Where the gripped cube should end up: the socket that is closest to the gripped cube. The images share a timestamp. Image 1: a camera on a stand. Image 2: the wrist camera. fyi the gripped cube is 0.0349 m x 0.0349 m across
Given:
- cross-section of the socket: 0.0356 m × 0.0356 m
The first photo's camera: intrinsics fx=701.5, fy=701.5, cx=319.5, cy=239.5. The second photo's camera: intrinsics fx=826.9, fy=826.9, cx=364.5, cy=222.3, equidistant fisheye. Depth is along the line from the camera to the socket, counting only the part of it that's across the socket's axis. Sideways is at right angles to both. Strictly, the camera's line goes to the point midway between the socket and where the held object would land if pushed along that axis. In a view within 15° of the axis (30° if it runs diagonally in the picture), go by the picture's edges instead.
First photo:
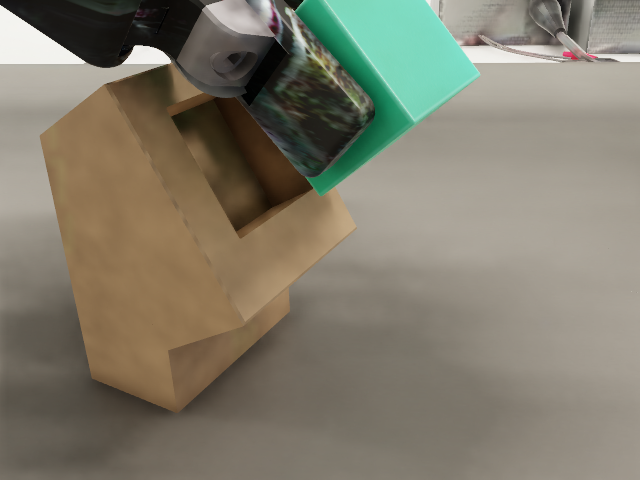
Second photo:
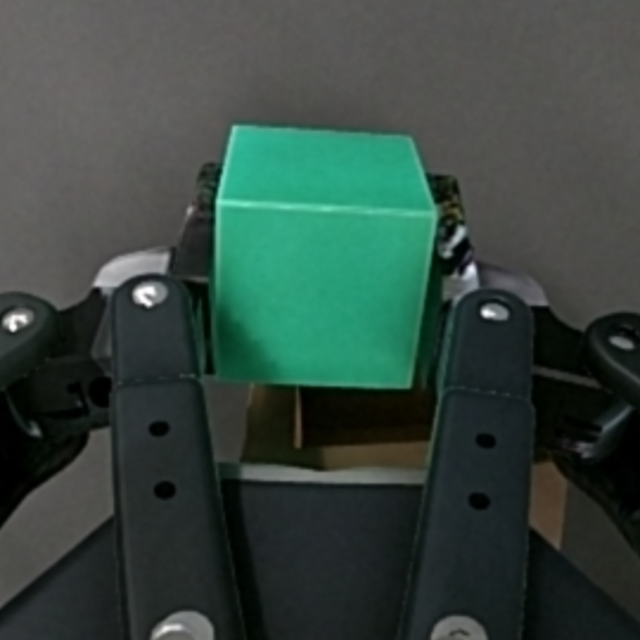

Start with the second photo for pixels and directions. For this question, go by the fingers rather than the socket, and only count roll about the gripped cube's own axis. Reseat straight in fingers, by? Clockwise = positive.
+2°
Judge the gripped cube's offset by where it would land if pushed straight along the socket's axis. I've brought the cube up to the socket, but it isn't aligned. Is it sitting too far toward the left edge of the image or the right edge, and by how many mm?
The left edge, 14.0 mm
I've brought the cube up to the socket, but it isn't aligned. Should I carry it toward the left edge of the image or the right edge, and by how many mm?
The right edge, 14.0 mm
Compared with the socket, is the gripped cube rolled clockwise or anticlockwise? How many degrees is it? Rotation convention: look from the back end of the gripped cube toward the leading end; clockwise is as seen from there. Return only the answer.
1° anticlockwise
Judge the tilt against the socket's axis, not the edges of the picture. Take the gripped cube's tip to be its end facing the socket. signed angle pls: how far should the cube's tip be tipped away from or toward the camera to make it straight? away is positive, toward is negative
-11°
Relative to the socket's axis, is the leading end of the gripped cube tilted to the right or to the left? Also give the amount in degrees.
7° left
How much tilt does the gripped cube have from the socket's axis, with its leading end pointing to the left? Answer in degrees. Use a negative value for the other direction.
7
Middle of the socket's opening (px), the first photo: [246, 151]
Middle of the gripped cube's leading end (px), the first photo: [316, 116]
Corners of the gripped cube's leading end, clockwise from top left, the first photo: [232, 82], [314, 44], [390, 146], [319, 198]
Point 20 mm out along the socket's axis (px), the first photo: [301, 121]
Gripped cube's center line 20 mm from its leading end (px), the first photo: [363, 72]
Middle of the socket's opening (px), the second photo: [385, 398]
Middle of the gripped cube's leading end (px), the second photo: [311, 331]
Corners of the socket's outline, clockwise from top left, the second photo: [297, 364], [458, 356], [490, 436], [294, 447]
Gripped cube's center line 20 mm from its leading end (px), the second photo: [319, 240]
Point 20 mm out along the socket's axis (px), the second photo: [383, 305]
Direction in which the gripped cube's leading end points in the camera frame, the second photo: [-0.10, 0.89, 0.44]
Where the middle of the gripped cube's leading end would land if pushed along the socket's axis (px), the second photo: [315, 399]
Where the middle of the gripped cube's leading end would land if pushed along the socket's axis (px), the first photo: [277, 138]
